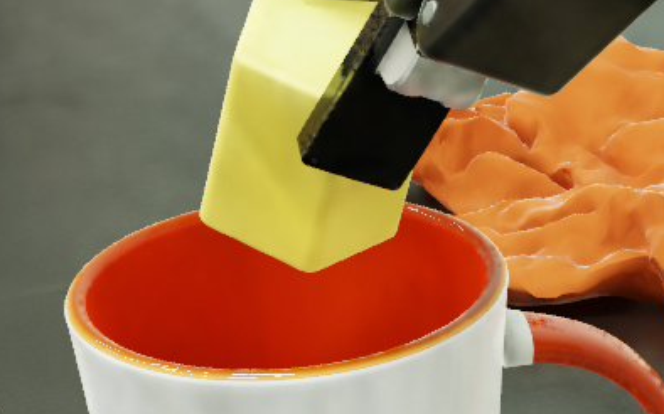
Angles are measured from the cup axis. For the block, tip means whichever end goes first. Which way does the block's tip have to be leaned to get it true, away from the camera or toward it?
Toward

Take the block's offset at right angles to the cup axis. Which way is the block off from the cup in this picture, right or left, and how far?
Right, 3.0 mm

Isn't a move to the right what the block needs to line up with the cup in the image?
No

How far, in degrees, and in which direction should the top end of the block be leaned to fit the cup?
15° to the left

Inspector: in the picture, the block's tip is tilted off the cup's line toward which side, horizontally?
Left

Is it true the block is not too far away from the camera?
Yes

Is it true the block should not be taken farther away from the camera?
No
